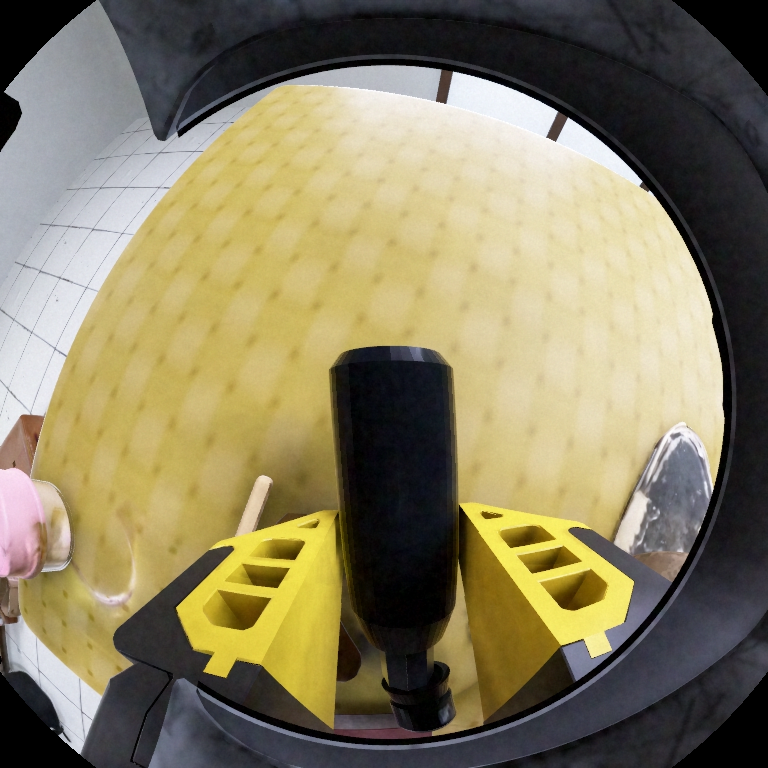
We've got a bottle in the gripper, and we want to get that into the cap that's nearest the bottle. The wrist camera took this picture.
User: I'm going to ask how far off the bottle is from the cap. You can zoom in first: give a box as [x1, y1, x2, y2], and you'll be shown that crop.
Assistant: [270, 500, 500, 730]
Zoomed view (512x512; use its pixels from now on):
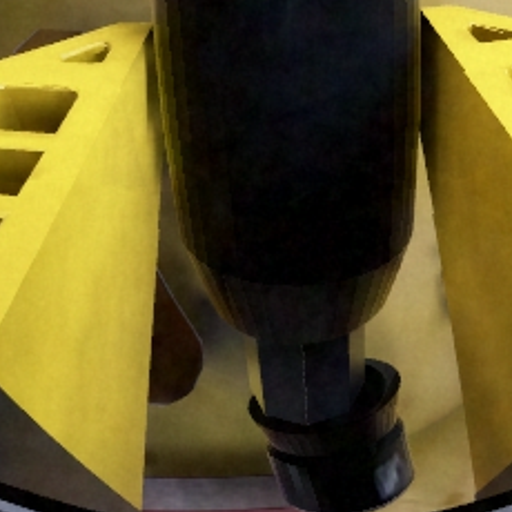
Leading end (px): [307, 386]
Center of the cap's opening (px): [324, 394]
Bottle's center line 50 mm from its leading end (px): [297, 154]
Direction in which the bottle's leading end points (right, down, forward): [0.06, 1.00, -0.03]
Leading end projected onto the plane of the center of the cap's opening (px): [311, 402]
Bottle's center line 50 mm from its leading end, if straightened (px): [244, 130]
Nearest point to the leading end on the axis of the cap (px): [320, 378]

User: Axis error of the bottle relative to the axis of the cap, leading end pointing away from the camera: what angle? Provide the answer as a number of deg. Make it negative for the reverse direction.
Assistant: 14.3

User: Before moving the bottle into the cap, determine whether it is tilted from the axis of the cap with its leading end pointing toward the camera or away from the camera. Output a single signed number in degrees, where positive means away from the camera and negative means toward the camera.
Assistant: 14.3

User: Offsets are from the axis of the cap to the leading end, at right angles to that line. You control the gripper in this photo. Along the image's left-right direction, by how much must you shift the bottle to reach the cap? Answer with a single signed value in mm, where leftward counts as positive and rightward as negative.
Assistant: -2.5 mm

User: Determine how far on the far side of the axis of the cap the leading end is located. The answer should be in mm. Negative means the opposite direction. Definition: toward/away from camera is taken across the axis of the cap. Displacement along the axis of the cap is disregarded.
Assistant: -1.5
